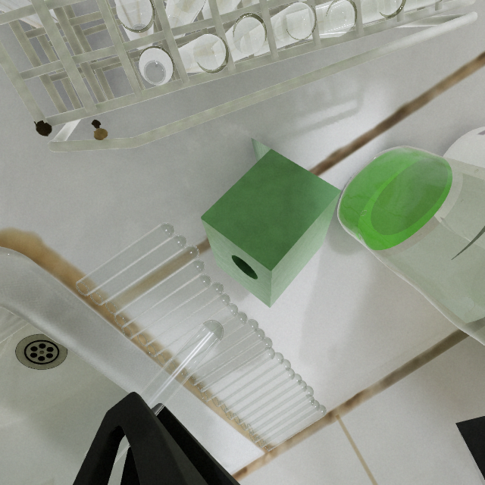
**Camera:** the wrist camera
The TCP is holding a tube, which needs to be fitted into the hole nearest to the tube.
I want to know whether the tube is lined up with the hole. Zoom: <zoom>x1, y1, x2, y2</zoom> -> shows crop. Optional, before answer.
<zoom>140, 210, 330, 400</zoom>
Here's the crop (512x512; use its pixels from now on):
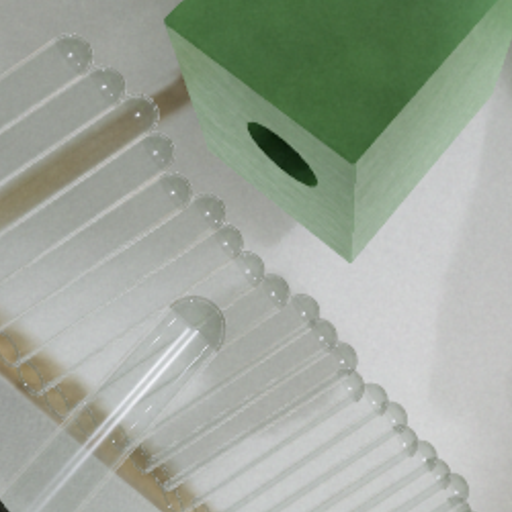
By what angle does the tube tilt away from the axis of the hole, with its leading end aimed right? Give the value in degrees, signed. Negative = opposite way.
0
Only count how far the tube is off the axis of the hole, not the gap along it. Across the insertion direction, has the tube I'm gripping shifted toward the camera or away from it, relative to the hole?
It has shifted toward the camera.
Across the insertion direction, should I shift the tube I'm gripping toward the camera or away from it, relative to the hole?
I should shift it away from the camera.
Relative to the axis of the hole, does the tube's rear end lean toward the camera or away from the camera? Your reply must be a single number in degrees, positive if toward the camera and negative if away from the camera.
0
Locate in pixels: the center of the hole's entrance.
(281, 154)
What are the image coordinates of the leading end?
(216, 303)
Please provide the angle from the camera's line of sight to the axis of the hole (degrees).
75 degrees
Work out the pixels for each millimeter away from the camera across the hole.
1.4
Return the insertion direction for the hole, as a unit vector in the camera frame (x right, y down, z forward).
[0.65, -0.69, 0.30]
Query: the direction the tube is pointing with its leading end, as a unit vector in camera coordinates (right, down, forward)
[0.66, -0.69, 0.31]
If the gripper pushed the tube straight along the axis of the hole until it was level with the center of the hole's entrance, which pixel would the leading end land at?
(324, 180)
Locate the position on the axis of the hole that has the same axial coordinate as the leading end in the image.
(176, 270)
